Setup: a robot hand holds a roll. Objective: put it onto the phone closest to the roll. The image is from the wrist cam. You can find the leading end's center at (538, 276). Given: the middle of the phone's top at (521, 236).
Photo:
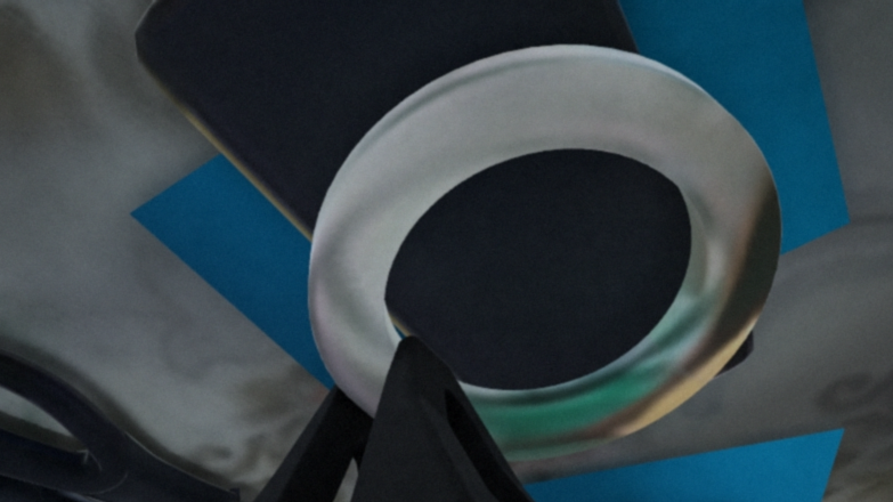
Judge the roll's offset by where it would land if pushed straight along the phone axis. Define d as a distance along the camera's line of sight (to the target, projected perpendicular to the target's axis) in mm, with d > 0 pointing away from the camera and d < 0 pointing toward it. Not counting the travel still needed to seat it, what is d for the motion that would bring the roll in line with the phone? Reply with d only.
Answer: 6.8
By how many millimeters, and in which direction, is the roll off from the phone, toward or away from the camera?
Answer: 6.8 mm toward the camera
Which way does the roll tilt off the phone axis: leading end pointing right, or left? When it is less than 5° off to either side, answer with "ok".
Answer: ok
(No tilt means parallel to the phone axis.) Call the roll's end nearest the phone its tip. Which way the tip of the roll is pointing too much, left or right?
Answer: It points too much to the left.
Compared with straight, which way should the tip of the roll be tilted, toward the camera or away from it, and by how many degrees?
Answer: Toward the camera, 4°
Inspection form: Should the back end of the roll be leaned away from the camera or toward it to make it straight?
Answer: The back end should be leaned 4° away from the camera.
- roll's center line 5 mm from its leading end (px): (543, 290)
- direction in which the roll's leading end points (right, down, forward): [-0.12, -0.62, 0.78]
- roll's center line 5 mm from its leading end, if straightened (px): (542, 291)
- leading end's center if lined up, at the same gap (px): (539, 301)
